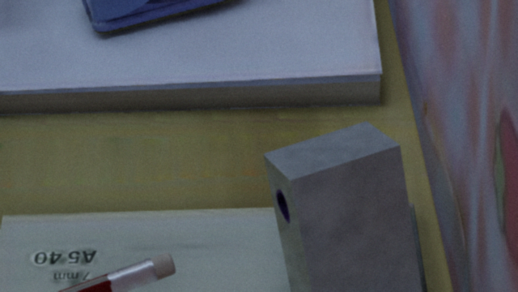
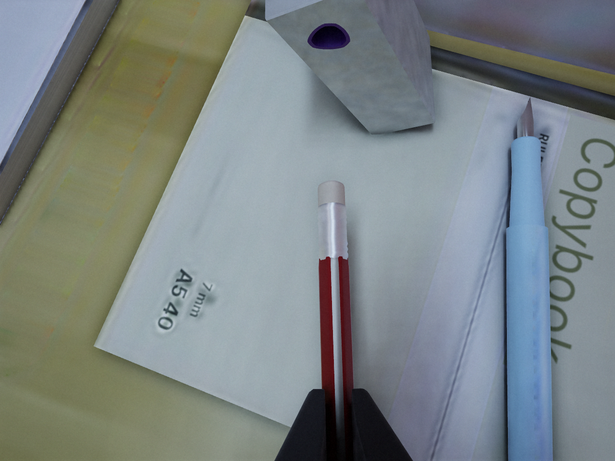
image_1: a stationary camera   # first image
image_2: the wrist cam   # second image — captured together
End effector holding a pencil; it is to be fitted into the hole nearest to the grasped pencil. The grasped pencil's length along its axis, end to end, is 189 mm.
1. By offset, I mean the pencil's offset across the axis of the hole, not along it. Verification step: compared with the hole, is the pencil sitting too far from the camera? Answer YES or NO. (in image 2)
YES
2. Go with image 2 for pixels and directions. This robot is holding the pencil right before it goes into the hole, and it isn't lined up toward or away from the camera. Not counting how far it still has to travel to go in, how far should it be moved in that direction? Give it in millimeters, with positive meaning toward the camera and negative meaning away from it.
+8.9 mm
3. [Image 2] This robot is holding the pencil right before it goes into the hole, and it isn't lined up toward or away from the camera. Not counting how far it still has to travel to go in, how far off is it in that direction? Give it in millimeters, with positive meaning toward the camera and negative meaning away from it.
-8.9 mm
